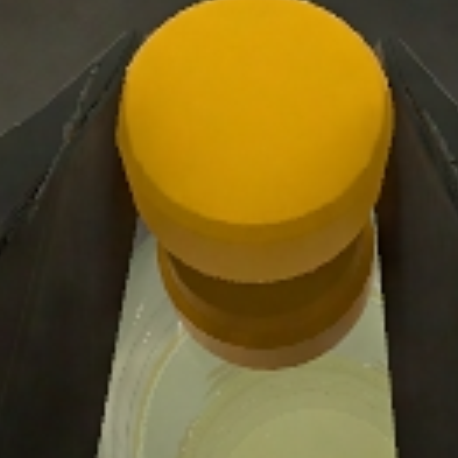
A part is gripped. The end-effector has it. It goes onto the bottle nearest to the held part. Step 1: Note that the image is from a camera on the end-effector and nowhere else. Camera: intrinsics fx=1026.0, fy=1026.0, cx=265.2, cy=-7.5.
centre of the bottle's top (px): [261, 218]
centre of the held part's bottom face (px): [255, 157]
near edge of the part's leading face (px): [276, 282]
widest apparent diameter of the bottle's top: 199 px
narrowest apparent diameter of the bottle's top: 184 px
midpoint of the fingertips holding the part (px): [260, 24]
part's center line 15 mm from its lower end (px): [254, 104]
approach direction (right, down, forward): [0.07, 0.59, 0.81]
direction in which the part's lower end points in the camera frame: [0.01, 0.55, 0.84]
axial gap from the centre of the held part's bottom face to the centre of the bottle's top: 11.4 mm
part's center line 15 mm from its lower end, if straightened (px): [246, 99]
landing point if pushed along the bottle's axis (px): [262, 195]
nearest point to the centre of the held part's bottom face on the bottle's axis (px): [255, 181]
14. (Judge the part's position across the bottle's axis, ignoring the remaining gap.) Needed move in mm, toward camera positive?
3.3 mm
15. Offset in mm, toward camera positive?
-3.3 mm
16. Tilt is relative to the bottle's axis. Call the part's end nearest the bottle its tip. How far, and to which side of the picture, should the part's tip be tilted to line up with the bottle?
3° to the right
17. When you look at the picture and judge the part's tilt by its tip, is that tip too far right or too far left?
The tip is too far left.
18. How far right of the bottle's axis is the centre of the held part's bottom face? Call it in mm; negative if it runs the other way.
0.5
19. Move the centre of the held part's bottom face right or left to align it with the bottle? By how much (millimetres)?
left, 0.5 mm
